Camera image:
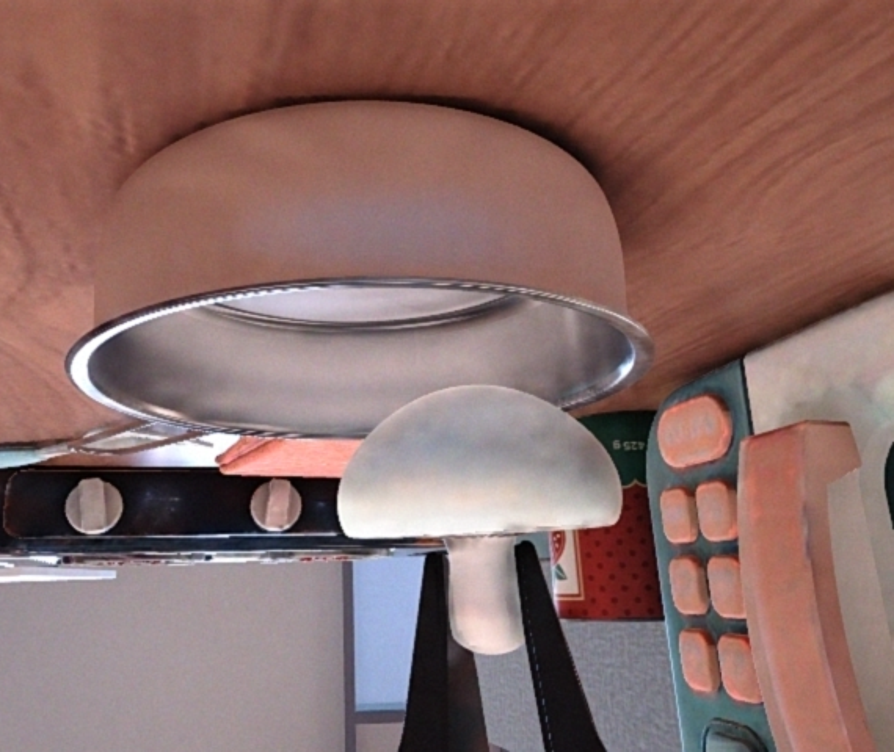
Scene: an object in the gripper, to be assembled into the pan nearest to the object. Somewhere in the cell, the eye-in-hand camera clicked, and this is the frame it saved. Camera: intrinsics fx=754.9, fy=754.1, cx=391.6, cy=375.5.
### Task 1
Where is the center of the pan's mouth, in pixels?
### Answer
[364, 388]

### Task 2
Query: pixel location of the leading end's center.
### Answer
[469, 386]

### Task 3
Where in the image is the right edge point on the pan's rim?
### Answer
[627, 377]

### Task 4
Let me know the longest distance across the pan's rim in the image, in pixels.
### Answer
548

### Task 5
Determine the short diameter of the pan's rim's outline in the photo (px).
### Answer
145

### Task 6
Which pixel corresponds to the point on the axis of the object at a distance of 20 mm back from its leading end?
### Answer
[477, 506]

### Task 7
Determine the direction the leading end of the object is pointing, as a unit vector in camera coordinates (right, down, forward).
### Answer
[-0.05, -0.98, 0.18]

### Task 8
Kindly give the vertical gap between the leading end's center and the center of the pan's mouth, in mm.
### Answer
2.3

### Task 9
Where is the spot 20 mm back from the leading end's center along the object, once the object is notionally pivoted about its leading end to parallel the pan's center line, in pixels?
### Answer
[476, 506]

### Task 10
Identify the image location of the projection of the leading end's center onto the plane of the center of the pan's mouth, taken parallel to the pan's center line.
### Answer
[468, 373]

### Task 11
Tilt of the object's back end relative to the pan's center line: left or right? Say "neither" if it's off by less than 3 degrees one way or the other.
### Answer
neither

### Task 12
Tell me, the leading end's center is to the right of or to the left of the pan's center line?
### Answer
right

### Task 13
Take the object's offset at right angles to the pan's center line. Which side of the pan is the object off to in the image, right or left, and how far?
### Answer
Right, 18.1 mm

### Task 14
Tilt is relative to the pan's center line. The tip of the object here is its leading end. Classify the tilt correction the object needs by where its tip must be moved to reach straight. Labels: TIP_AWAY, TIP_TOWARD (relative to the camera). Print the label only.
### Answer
TIP_AWAY

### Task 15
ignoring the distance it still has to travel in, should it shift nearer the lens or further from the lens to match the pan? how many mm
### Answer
further from the lens, 7.6 mm
